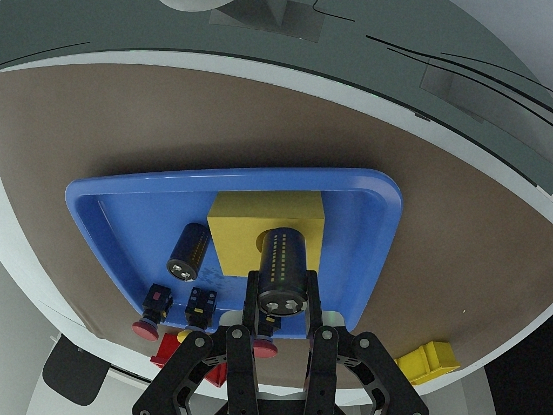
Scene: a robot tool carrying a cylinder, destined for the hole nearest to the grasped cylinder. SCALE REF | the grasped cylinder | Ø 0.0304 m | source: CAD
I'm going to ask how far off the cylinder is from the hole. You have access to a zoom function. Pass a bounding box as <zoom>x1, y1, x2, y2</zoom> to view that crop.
<zoom>190, 140, 370, 320</zoom>
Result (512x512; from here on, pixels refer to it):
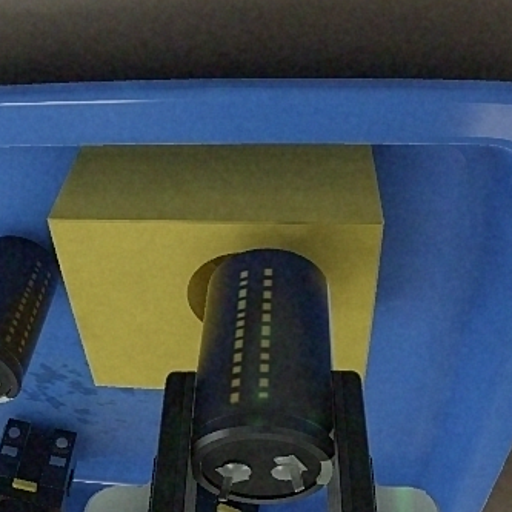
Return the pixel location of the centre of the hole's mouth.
[247, 298]
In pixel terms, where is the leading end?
[268, 291]
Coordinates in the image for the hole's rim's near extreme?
[249, 252]
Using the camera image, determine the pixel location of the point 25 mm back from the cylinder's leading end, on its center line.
[265, 368]
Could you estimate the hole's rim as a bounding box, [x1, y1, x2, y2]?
[187, 252, 308, 338]
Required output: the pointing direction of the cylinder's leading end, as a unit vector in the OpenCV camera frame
[0.05, -0.59, 0.81]
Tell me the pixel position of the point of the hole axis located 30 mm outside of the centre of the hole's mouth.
[240, 382]
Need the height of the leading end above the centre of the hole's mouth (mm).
12.3
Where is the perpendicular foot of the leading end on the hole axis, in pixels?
[244, 330]
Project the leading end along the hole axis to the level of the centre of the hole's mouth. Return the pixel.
[270, 259]
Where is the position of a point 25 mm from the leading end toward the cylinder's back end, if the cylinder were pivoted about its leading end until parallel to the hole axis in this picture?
[264, 368]
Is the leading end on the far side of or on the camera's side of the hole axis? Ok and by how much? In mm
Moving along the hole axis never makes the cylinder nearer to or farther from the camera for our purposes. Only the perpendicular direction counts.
15.1 mm to the camera's side
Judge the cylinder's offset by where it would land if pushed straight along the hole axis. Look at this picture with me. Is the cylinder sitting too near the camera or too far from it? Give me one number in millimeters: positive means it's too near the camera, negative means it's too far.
+15.1 mm
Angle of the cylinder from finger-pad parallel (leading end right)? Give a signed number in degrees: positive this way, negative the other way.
2
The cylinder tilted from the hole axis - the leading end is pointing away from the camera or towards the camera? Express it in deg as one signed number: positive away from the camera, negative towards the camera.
0
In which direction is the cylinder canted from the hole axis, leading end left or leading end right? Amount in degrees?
0°
